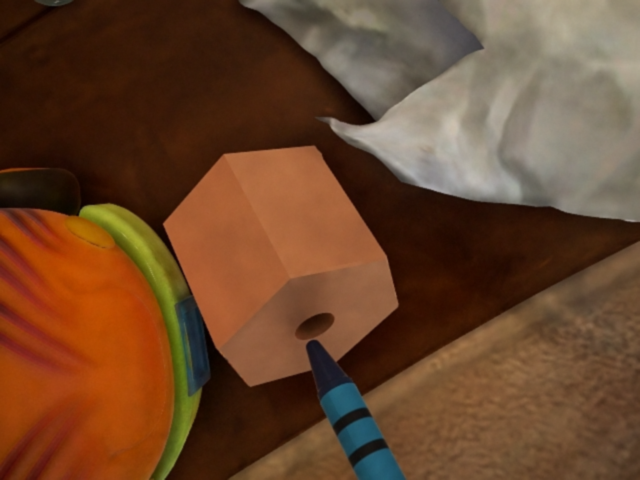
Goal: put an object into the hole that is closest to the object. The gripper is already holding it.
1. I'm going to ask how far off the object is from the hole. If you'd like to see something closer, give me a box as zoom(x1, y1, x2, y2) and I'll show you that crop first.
zoom(220, 270, 420, 470)
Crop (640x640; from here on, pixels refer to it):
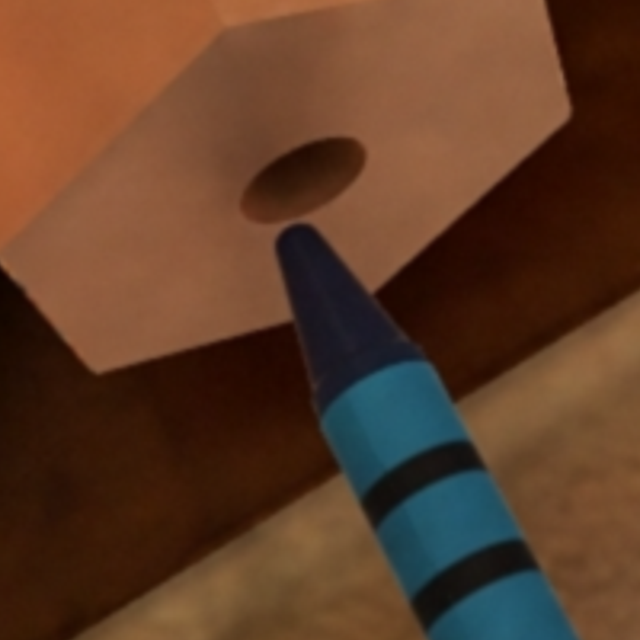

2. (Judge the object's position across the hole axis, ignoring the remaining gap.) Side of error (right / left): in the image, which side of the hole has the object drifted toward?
Left

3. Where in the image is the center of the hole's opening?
(303, 181)

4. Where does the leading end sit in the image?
(290, 229)

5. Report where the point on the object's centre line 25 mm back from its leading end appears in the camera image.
(473, 584)

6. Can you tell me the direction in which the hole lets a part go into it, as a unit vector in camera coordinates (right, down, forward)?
[-0.43, -0.72, 0.55]

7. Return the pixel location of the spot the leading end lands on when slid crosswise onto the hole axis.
(320, 212)

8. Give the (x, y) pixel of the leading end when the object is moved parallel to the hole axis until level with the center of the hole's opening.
(274, 198)

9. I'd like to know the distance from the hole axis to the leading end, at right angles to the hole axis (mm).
2.2 mm
